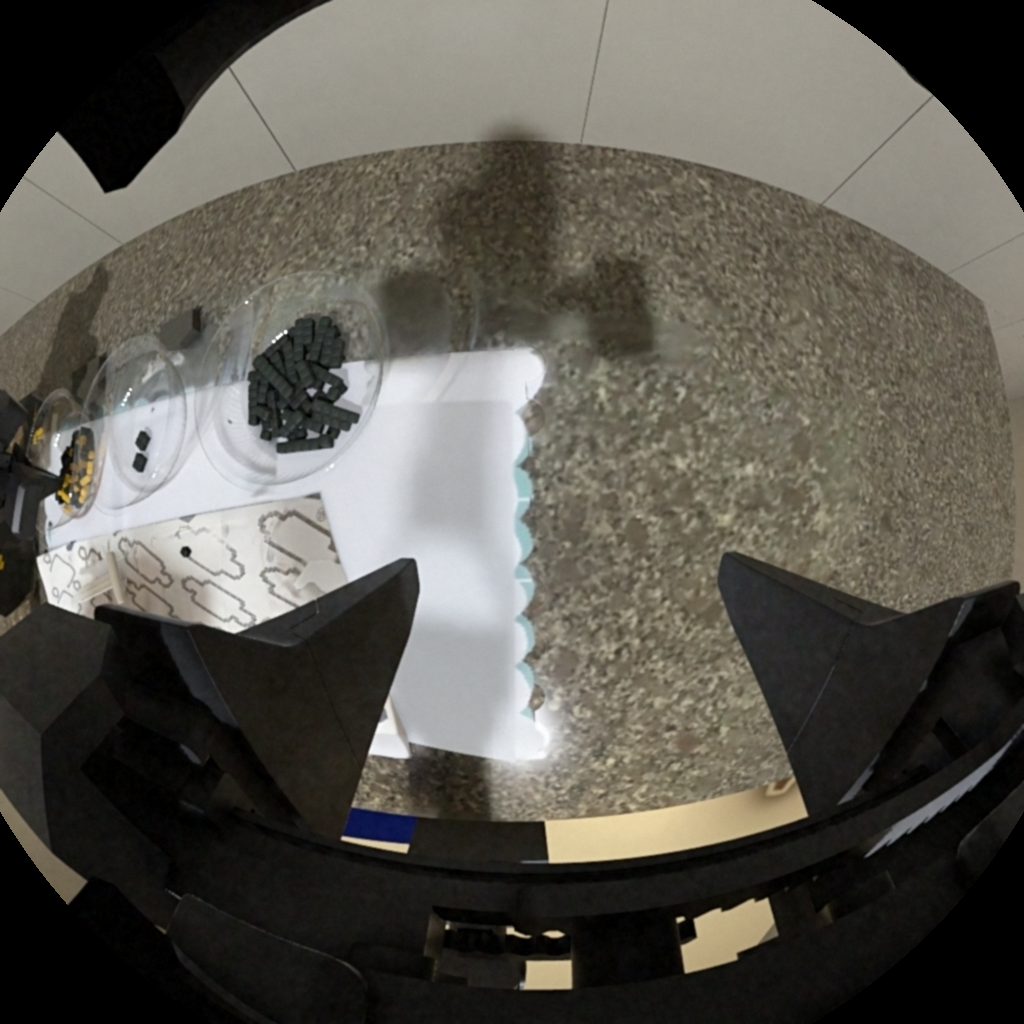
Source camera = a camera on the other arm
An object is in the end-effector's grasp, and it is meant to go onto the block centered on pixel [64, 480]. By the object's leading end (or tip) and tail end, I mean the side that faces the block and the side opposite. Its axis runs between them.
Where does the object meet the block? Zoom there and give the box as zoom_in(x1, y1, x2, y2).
zoom_in(10, 430, 110, 530)
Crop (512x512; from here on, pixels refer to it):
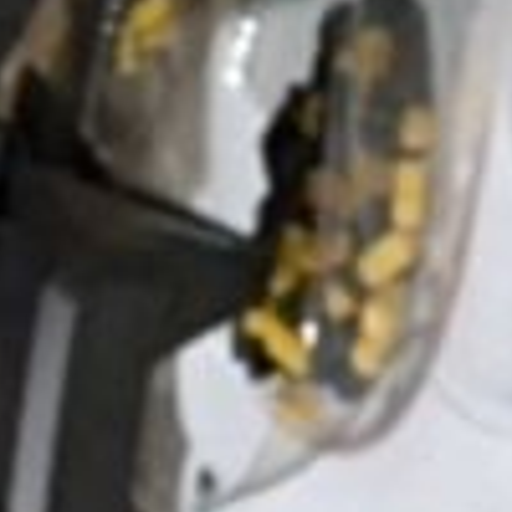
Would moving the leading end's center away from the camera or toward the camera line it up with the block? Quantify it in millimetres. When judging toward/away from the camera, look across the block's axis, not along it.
Can't tell exactly from this view: somewhere between 4.0 mm toward and 10.0 mm away. A closer look or another angle would help.
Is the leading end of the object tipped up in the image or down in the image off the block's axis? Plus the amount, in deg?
up, 1 degree
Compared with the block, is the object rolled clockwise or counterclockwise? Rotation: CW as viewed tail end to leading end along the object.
clockwise
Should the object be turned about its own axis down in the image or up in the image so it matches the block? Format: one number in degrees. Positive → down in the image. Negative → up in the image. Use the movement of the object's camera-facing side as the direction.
-17
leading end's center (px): [269, 265]
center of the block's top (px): [278, 260]
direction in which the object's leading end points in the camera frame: [0.01, -0.02, 1.00]
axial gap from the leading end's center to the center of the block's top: 5.0 mm
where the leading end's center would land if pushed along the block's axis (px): [285, 265]
